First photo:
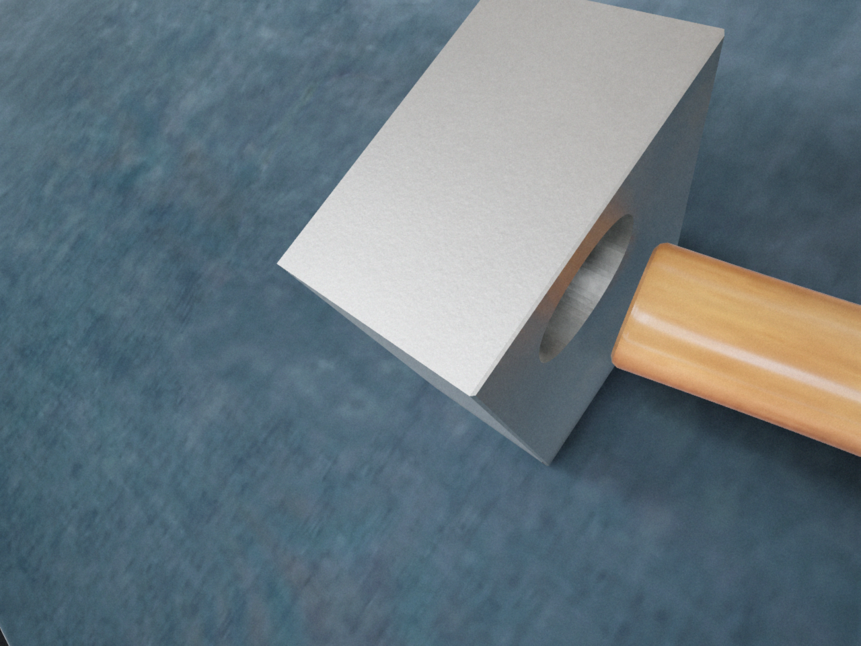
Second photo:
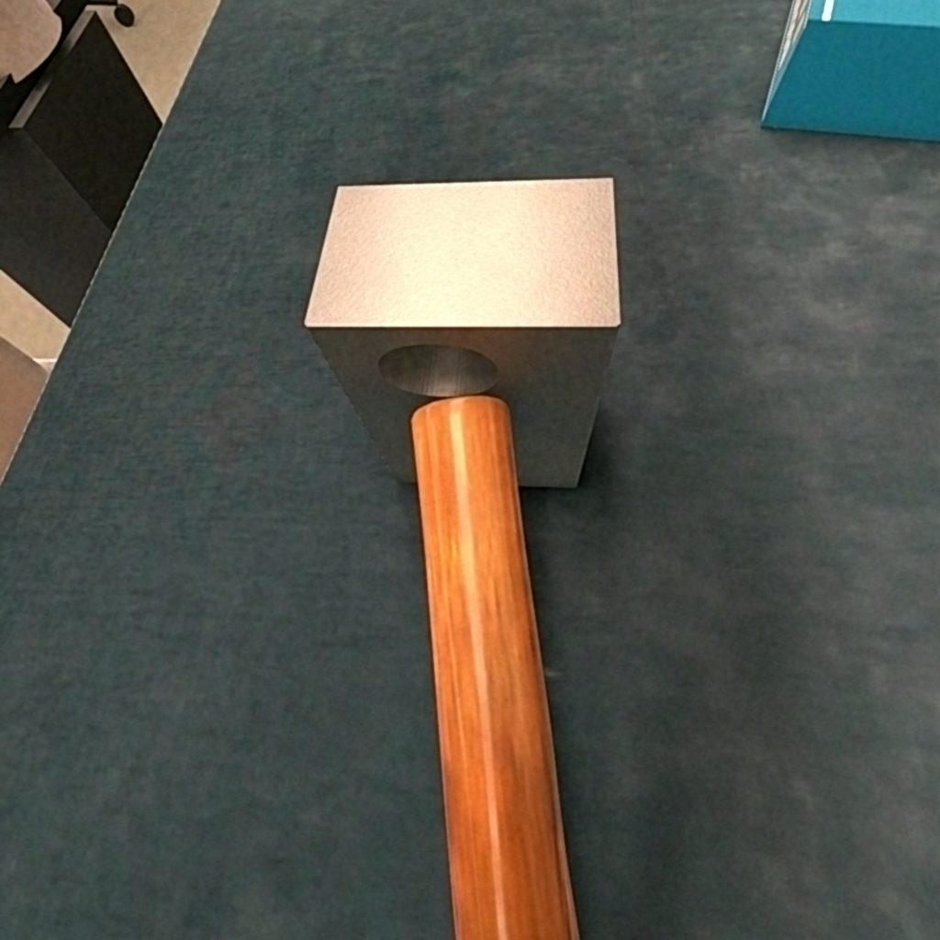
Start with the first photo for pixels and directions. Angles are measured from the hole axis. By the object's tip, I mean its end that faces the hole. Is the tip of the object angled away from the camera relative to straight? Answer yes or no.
no

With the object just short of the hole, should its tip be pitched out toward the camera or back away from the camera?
Back away from the camera

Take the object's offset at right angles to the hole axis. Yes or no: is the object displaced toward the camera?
No

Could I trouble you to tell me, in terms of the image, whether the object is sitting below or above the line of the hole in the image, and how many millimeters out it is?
Above, 1.9 mm

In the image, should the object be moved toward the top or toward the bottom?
Bottom

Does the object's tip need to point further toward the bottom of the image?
No

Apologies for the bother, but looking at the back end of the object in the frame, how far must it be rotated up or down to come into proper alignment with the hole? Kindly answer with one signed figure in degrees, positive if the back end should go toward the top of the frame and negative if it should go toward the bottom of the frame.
-8°
